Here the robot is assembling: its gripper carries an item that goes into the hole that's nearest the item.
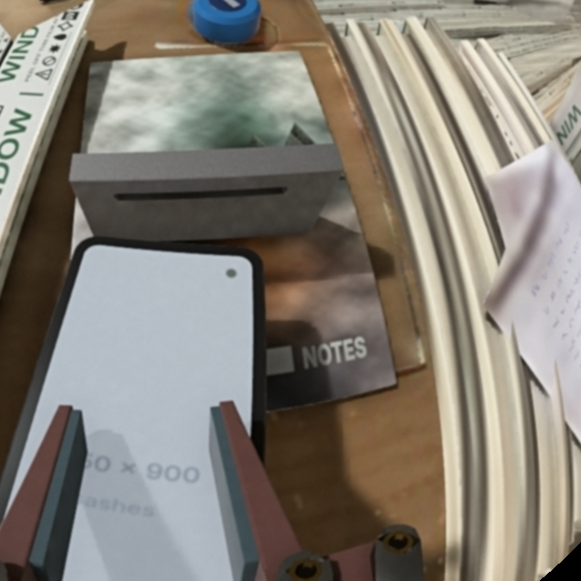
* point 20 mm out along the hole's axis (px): (204, 232)
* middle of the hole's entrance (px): (201, 194)
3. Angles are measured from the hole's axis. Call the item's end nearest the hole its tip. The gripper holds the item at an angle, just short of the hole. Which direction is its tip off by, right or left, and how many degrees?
Right, 6 degrees
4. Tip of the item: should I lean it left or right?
Left.
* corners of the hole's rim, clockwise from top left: (113, 193), (289, 186), (286, 193), (115, 200)
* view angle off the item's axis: 52°
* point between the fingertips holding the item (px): (146, 431)
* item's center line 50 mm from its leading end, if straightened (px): (170, 354)
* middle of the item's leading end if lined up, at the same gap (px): (204, 243)
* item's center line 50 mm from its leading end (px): (155, 344)
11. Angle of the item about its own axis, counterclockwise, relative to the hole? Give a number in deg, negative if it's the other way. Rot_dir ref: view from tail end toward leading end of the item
-1
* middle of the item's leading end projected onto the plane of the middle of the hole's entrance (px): (169, 196)
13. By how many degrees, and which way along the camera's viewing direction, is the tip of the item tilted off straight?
15° away from the camera
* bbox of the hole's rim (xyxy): [113, 186, 289, 200]
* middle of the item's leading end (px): (169, 245)
